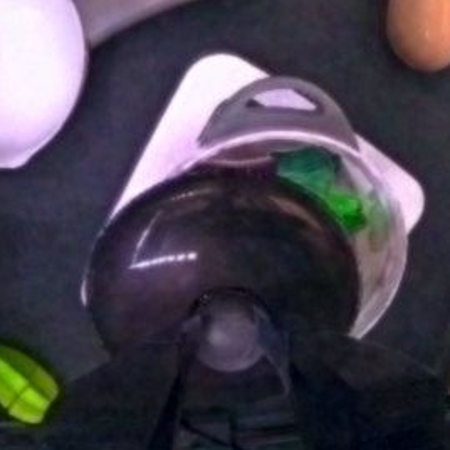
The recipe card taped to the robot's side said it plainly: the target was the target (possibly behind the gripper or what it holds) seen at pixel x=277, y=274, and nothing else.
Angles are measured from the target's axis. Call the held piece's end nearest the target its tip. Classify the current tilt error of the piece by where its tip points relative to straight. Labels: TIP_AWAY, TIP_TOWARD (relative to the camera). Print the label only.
TIP_AWAY
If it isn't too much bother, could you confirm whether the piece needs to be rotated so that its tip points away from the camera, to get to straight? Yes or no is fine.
No
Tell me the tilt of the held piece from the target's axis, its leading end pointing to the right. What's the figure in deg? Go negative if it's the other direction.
1
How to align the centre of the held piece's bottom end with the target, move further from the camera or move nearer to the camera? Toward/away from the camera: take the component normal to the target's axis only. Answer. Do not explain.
nearer
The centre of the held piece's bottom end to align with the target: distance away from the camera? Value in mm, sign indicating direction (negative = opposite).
-7
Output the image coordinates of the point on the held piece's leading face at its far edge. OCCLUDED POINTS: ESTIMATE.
(248, 396)
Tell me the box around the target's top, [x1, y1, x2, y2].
[133, 131, 407, 374]
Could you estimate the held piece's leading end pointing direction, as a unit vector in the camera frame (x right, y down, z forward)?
[0.01, -0.48, 0.88]
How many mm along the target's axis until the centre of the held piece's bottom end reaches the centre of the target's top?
3 mm
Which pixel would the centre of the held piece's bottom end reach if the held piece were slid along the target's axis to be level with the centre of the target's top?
(224, 300)
